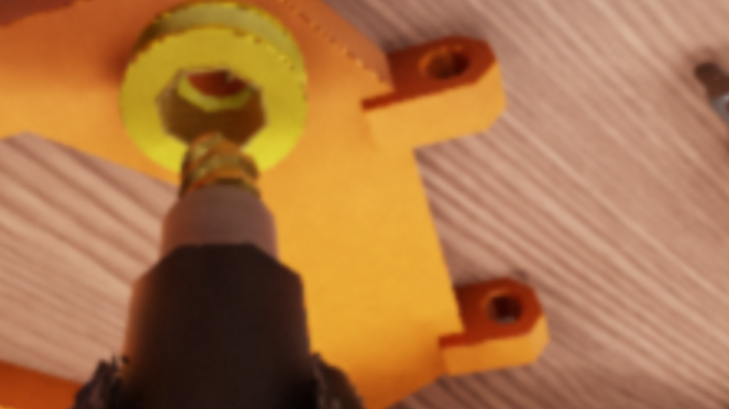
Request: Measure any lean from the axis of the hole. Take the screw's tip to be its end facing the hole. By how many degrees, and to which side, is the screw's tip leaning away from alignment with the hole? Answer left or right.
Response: 3 degrees, left

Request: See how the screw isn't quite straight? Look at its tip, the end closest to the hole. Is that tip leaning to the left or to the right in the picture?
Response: Left

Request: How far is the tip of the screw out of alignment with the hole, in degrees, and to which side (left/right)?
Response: 3 degrees, left

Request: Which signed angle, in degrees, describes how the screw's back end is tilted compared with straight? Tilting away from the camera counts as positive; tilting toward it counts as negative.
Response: -2°

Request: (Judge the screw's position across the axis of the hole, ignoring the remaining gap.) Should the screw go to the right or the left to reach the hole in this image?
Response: The left

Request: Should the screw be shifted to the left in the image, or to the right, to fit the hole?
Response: It should be shifted to the left.

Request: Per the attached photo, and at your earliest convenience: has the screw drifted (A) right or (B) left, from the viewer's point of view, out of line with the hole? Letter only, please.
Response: A

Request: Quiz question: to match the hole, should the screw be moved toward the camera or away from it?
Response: Away from it

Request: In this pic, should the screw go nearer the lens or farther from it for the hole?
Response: Farther

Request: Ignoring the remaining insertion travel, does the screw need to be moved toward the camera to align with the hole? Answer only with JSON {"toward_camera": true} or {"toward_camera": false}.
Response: {"toward_camera": false}
